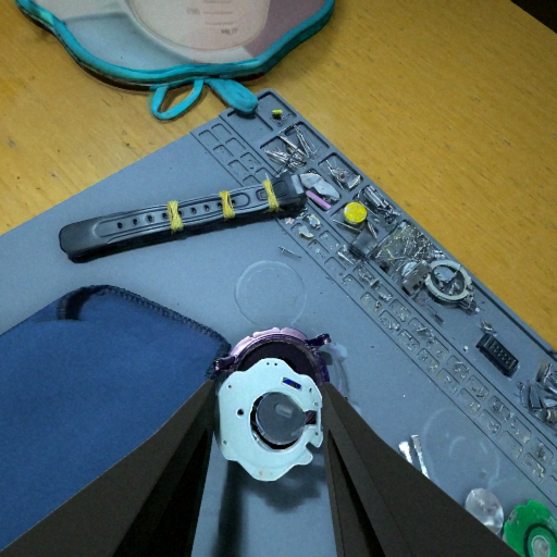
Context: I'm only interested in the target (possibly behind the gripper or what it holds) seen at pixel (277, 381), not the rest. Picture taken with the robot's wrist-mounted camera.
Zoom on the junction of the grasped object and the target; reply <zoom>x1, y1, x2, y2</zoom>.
<zoom>140, 297, 400, 557</zoom>
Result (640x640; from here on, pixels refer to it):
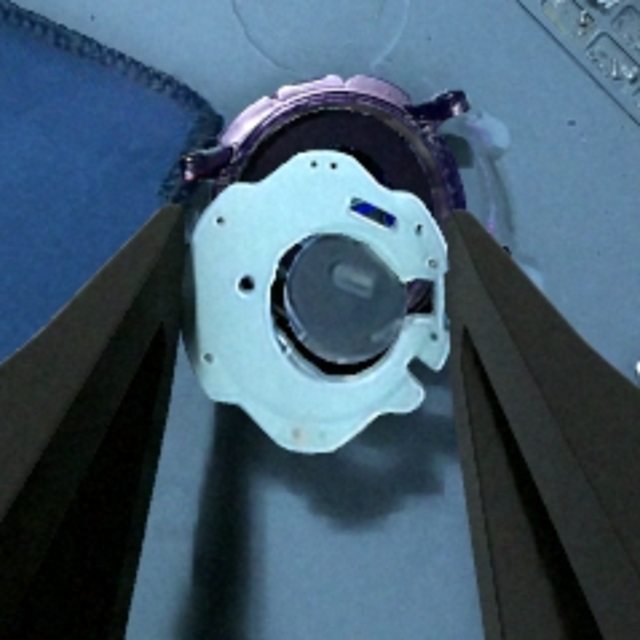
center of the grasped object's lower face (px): (316, 290)
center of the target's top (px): (336, 207)

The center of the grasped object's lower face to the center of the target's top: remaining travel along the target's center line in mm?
Unclear from nearly end-on: roughly 22 to 38 mm. A look from the side would settle it.
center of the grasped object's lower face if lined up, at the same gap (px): (366, 207)
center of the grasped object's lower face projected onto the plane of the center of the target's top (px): (297, 272)

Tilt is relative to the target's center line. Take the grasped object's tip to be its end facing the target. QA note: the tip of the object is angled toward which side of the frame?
Right

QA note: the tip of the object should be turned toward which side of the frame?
Left

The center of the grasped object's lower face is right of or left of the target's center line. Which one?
left

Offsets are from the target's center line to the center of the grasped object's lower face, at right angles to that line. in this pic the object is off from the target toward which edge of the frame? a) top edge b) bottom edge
b
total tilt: 9 degrees
